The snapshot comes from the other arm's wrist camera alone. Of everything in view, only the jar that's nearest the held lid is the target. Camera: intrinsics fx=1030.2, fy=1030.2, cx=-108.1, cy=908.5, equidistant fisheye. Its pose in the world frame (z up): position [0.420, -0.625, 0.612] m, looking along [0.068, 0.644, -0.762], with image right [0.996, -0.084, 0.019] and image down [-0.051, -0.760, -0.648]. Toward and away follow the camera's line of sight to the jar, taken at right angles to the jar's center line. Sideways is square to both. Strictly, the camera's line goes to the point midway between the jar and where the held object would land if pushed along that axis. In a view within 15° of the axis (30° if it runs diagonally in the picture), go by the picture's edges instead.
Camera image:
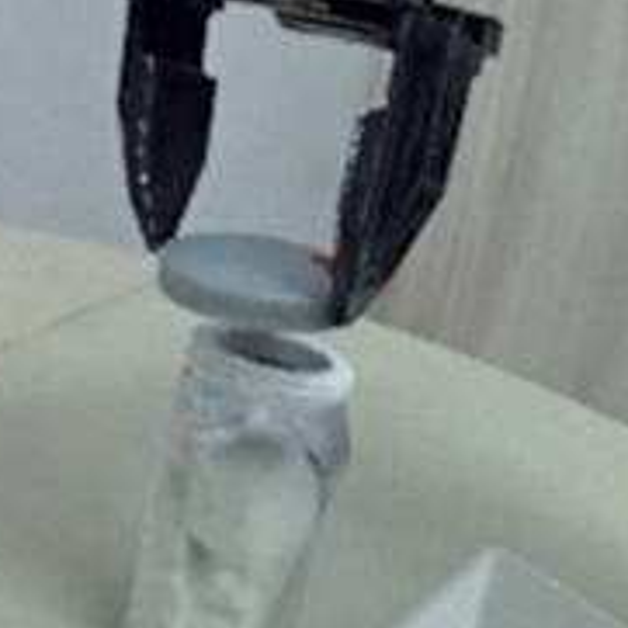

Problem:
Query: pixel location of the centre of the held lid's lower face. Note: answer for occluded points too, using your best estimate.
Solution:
(258, 293)
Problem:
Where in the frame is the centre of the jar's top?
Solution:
(272, 347)
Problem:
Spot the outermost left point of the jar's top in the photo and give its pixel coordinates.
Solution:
(190, 328)
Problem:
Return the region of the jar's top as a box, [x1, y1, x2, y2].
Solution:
[190, 320, 353, 379]
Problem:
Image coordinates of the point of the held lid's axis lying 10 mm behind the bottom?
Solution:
(261, 257)
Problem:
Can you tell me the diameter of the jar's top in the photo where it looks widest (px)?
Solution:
168
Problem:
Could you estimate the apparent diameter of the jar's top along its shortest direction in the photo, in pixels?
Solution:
42
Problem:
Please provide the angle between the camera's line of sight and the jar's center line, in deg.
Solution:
74.4
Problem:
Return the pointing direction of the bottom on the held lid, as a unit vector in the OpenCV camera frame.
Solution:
[0.10, 0.57, 0.82]
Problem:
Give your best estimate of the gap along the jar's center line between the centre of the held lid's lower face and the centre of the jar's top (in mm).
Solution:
16.2
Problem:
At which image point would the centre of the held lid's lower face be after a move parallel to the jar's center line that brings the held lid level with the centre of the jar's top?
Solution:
(247, 351)
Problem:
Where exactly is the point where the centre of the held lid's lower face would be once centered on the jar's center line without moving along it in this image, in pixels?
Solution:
(283, 291)
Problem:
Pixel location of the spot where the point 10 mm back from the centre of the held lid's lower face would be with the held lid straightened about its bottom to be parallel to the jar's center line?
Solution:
(264, 257)
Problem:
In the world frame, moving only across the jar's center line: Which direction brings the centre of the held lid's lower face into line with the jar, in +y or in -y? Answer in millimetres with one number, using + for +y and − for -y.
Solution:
6.0
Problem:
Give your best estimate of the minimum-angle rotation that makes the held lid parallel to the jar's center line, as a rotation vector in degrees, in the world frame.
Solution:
[-5, 7, 0]
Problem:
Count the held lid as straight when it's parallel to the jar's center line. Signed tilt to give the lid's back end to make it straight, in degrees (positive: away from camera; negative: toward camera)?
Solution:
+7.6°
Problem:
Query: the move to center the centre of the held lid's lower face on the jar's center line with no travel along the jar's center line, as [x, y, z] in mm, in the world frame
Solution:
[9.6, 6.0, 0.0]
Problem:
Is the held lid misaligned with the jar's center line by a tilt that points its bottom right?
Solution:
Yes
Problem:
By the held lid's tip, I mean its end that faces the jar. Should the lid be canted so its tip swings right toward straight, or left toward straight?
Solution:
Left
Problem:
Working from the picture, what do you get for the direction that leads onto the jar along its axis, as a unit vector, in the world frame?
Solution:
[0.00, 0.00, -1.00]
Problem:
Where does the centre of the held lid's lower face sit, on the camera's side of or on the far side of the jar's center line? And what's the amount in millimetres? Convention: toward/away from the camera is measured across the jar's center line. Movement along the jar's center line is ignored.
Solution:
Can't tell exactly from this view: somewhere between 19.0 mm to the camera's side and 4.0 mm to the camera's side. I'd look again from closer, or from another side.
